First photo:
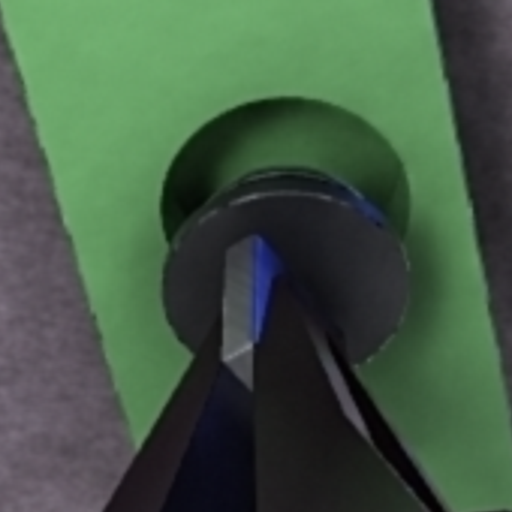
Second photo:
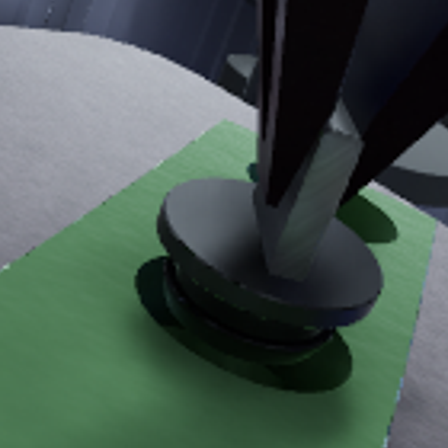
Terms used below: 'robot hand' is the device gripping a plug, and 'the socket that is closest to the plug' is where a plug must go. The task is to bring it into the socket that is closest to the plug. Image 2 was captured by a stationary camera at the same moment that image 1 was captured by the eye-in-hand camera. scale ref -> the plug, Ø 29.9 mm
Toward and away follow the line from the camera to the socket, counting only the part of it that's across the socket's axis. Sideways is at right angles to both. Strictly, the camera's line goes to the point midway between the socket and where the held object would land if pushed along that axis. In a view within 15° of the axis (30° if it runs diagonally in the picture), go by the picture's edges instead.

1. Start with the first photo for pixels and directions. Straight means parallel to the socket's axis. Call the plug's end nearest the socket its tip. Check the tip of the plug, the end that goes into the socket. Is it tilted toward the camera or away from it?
Toward the camera
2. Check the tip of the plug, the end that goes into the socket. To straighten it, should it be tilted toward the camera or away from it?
Away from it
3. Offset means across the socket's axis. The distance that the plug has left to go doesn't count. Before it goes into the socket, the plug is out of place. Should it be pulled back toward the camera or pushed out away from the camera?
Pulled back
